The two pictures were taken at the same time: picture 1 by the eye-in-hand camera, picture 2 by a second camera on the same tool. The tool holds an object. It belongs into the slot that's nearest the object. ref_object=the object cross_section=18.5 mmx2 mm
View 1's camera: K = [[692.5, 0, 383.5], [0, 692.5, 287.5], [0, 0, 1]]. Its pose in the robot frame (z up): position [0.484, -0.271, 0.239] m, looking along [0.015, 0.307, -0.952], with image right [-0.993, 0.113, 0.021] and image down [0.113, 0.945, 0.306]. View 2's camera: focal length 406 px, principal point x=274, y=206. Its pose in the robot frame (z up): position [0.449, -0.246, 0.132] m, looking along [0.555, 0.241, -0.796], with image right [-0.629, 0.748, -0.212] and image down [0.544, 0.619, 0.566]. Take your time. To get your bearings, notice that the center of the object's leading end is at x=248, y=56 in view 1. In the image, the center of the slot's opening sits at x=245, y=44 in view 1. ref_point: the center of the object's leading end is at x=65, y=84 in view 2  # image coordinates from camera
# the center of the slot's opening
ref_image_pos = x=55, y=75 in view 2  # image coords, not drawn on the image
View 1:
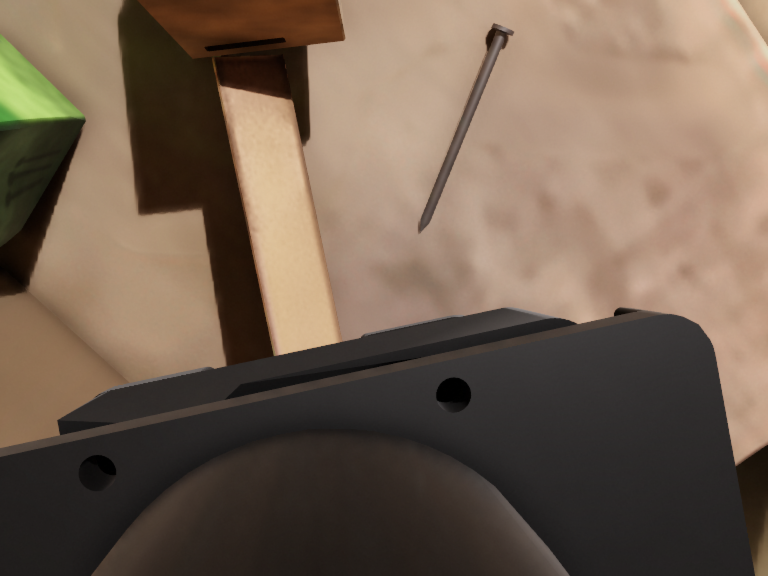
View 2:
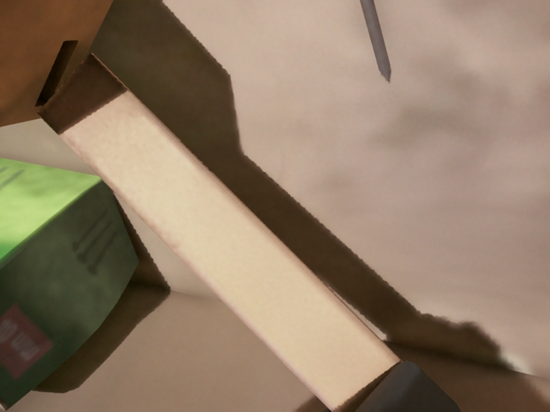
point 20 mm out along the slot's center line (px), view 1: x=254, y=123
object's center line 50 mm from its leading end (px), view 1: x=288, y=250
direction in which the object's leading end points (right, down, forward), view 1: [-0.20, -0.98, -0.02]
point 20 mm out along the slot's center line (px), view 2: x=114, y=141
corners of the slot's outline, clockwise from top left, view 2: x=63, y=40, x=78, y=40, x=48, y=104, x=34, y=107
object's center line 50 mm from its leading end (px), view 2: x=221, y=240
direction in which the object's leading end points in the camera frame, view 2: [-0.71, -0.70, 0.04]
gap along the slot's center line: 3.1 mm
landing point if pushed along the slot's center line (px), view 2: x=56, y=73
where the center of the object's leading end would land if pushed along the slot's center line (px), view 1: x=246, y=44
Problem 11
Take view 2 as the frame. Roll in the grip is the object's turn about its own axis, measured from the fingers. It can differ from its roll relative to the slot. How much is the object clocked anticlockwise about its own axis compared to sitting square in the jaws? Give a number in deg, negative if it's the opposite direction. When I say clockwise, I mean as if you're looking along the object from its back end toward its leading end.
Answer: -24
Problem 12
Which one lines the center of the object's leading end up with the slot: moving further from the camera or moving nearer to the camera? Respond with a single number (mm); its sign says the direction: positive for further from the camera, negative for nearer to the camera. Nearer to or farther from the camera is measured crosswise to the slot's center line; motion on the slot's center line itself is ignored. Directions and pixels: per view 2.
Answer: 0.2
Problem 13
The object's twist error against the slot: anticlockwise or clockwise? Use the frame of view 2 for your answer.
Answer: The twist error is clockwise.
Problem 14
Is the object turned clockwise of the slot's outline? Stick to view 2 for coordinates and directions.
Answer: Yes.
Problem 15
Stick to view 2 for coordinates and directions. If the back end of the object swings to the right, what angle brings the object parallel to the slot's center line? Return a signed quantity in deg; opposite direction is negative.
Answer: -3
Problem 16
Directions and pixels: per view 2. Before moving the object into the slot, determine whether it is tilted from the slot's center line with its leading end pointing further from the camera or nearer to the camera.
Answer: further
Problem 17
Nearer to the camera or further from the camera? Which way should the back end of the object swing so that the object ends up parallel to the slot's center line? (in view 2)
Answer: further
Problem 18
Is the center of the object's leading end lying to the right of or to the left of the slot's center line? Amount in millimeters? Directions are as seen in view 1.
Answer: right, 0.4 mm
